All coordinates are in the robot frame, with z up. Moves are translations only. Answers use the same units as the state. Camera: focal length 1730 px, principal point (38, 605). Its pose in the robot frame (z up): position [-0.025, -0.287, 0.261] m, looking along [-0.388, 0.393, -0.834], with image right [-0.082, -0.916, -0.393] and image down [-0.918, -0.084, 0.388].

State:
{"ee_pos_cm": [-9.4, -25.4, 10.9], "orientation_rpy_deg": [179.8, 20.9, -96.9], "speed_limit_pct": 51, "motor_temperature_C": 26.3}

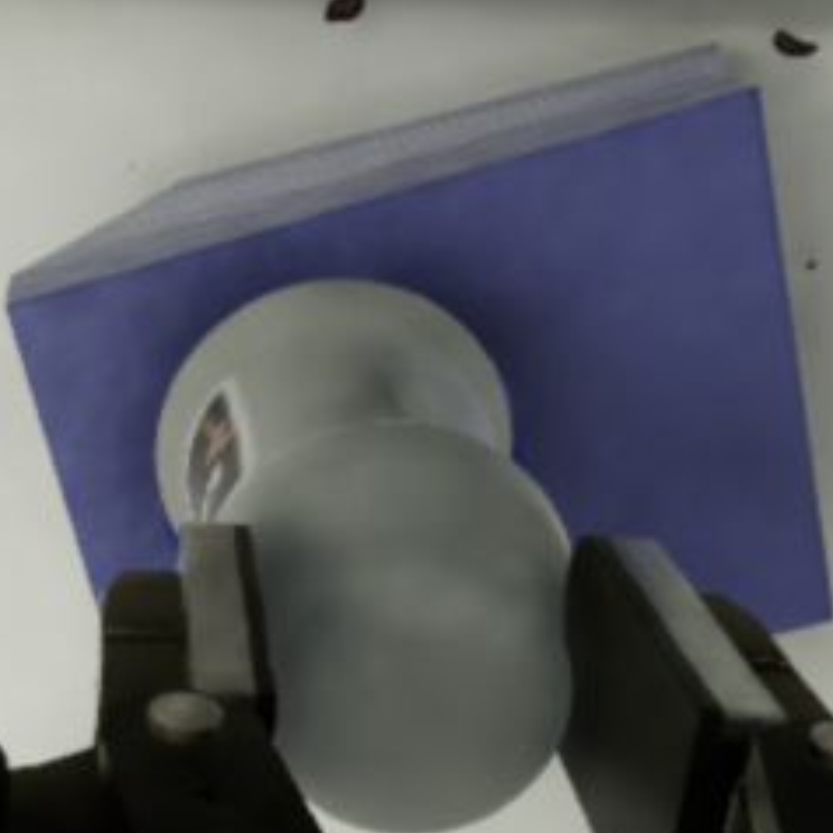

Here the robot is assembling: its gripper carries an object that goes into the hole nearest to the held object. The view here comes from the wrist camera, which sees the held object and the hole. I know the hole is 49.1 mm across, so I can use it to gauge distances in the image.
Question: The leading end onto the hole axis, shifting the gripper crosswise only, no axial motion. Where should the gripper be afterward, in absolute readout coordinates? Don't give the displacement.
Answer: [-10.1, -25.6, 10.8]

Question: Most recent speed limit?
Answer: 51%

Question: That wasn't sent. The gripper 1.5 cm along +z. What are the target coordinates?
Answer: [-9.4, -25.4, 12.4]
